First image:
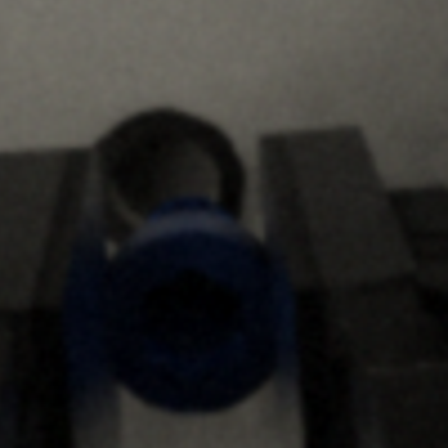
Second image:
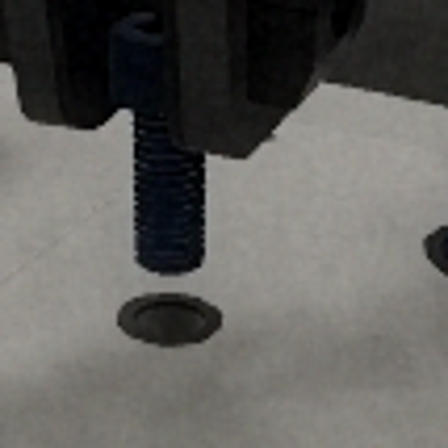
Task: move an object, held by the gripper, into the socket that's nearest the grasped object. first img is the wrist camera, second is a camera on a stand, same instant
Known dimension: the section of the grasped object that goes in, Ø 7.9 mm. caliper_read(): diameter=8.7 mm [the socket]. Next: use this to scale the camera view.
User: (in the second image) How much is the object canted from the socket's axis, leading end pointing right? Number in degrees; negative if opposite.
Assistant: 1

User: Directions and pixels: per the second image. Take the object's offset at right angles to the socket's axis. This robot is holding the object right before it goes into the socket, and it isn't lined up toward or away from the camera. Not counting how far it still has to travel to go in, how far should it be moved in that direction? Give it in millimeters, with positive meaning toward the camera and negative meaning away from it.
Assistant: -3.9 mm

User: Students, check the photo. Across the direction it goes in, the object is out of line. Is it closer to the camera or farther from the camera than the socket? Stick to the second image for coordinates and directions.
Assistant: Closer

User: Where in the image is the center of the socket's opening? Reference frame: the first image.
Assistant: (165, 186)

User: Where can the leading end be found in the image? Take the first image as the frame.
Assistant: (191, 246)

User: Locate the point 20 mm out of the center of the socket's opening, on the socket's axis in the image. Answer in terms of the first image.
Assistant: (164, 223)

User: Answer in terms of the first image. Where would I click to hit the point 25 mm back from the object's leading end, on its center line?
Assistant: (192, 315)

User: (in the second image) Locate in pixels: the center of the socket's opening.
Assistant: (169, 318)

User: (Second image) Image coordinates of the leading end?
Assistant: (170, 261)

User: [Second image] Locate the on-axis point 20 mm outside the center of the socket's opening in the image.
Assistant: (171, 164)

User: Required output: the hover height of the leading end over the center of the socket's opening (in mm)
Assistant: 9.8 mm

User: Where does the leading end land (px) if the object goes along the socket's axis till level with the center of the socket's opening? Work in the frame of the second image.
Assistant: (169, 334)

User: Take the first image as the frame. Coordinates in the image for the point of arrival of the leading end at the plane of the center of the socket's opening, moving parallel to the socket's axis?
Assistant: (190, 227)
